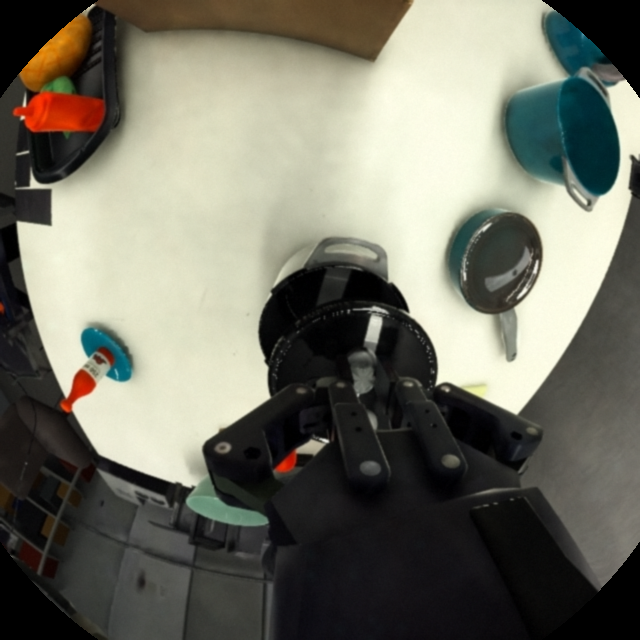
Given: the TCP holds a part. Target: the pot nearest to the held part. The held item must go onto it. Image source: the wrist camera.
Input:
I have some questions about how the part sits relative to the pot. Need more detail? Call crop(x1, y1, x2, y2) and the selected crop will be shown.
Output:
crop(270, 150, 570, 450)
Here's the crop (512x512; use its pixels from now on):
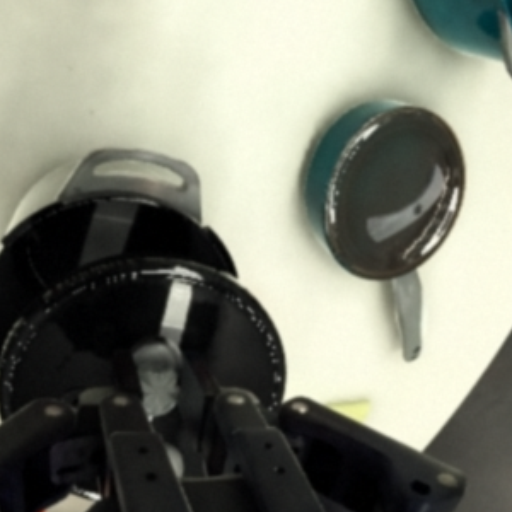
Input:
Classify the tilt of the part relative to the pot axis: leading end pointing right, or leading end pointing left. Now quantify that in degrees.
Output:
0°
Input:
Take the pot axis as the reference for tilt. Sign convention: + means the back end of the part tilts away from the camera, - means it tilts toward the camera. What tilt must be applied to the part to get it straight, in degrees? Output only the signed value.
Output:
+10
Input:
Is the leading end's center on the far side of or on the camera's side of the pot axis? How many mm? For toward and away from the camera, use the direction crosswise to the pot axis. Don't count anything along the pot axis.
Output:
24 mm to the far side
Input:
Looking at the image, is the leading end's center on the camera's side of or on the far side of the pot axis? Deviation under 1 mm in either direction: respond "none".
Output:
Far side
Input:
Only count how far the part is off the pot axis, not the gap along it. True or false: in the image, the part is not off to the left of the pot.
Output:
True
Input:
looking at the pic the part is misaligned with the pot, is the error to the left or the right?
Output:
to the right
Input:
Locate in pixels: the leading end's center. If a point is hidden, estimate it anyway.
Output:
(142, 389)
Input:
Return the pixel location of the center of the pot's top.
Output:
(109, 321)
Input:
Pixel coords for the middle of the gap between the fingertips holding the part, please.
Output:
(153, 373)
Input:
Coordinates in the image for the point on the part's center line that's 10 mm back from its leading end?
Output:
(144, 403)
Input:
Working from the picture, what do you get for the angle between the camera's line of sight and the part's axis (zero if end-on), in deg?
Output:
34
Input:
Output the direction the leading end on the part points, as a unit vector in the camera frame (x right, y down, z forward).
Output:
[0.01, -0.35, 0.94]
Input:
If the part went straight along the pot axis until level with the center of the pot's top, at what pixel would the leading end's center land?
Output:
(137, 359)
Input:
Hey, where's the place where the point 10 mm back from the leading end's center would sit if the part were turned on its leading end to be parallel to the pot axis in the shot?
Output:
(145, 406)
